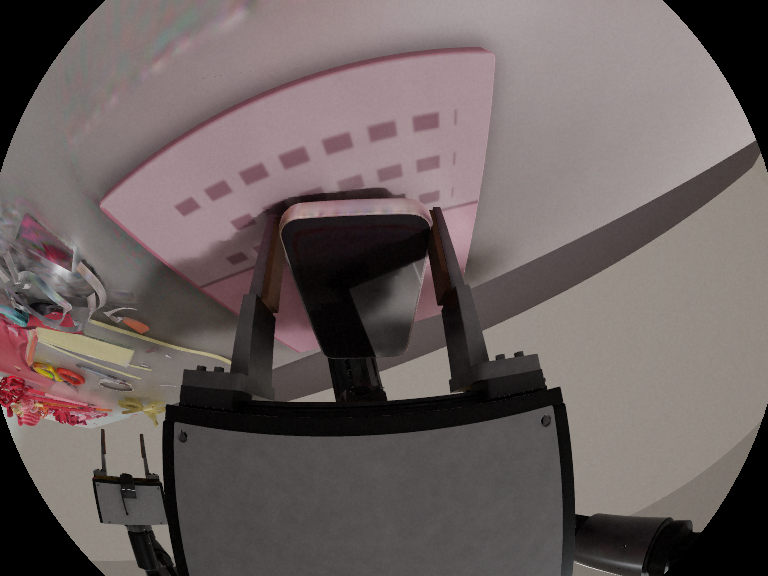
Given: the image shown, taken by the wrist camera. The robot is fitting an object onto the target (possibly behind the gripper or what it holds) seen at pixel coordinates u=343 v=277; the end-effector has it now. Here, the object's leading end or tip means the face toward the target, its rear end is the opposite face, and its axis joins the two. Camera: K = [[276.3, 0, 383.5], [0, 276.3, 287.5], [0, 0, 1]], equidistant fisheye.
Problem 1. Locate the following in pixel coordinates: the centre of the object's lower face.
x=360, y=296
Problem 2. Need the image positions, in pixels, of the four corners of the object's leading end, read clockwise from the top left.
x=278, y=203, x=431, y=196, x=404, y=343, x=325, y=347
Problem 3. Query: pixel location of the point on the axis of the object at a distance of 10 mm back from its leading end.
x=361, y=308
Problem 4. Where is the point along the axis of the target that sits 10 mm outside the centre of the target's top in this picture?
x=345, y=288
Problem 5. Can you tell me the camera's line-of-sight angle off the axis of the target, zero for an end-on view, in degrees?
58°
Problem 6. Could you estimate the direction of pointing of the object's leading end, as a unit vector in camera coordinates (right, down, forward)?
[-0.07, -0.80, 0.60]
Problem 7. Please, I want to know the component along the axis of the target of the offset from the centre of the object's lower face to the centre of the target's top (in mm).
24.8 mm
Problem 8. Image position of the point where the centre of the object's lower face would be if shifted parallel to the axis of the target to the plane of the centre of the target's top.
x=354, y=267
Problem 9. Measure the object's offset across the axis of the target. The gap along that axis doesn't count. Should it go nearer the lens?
No
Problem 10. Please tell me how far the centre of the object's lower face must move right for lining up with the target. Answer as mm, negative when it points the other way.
-9.8
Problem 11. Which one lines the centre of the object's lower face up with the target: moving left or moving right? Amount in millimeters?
Left, 9.8 mm
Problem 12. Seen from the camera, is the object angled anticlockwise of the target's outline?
No
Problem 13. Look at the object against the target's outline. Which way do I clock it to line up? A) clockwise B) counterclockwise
B
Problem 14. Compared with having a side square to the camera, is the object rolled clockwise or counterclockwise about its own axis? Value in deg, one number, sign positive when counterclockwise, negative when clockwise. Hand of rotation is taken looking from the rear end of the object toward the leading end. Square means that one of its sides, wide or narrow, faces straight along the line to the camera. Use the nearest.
2
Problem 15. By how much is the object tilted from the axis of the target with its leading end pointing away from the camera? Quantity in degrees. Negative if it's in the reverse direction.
8
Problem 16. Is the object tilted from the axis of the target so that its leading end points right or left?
Right
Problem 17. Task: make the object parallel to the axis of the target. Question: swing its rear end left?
No
